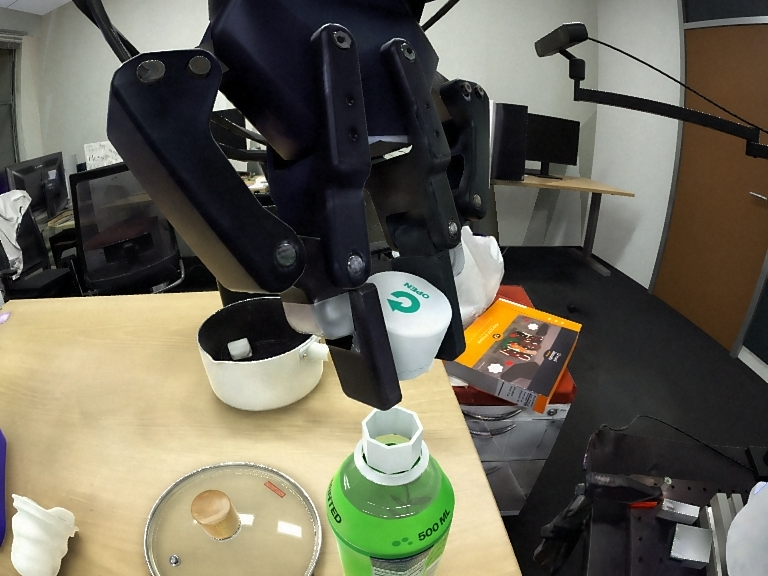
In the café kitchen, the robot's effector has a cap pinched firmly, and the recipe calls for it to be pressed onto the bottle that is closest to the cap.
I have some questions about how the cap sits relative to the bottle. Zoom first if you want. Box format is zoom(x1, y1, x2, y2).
zoom(300, 270, 530, 500)
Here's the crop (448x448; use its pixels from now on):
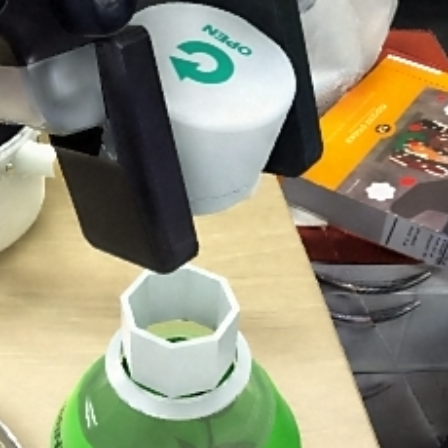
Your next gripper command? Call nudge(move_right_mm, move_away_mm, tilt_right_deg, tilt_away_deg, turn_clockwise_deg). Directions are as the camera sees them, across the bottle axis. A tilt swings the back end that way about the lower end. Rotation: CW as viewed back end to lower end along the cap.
nudge(0.9, -0.1, -12, 12, 0)
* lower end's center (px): (177, 147)
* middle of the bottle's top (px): (179, 303)
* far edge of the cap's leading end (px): (182, 91)
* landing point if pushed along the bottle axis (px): (174, 303)
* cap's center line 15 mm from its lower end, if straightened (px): (179, 71)
